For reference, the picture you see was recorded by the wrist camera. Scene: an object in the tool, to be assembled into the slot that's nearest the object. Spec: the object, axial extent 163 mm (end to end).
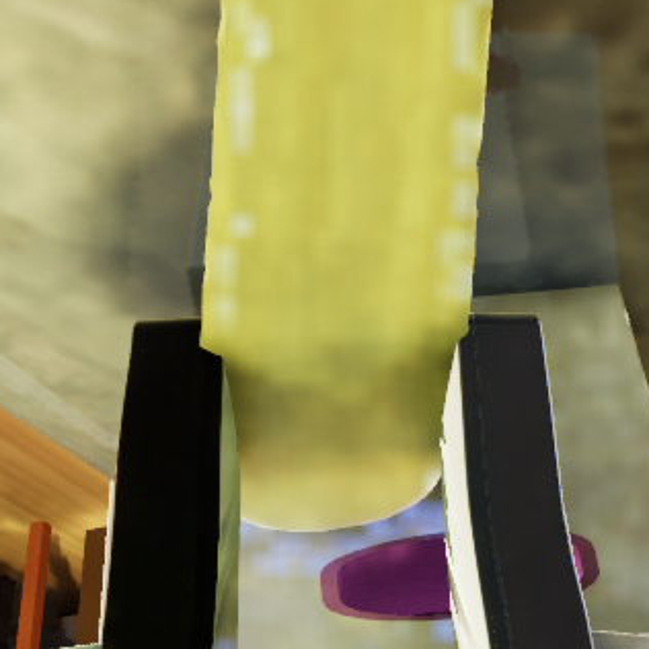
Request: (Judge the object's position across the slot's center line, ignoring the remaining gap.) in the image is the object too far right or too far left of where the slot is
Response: too far left

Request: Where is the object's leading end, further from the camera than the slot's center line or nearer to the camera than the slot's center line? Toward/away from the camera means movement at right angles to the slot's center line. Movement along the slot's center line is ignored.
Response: Further

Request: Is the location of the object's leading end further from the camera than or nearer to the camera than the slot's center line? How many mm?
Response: Further, 1 mm

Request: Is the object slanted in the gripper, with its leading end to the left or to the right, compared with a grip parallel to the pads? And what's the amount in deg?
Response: Right, 1 deg

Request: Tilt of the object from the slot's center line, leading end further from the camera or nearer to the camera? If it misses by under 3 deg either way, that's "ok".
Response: ok

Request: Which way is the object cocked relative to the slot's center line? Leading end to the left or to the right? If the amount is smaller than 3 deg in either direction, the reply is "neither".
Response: neither
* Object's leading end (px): (330, 521)
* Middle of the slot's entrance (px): (459, 573)
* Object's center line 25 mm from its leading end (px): (325, 415)
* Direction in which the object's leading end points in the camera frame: [0.01, 0.49, 0.87]
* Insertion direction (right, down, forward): [-0.01, 0.51, 0.86]

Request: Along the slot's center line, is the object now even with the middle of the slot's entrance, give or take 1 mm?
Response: No
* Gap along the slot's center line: 8 mm
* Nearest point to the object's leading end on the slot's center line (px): (467, 546)
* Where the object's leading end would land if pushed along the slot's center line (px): (330, 550)
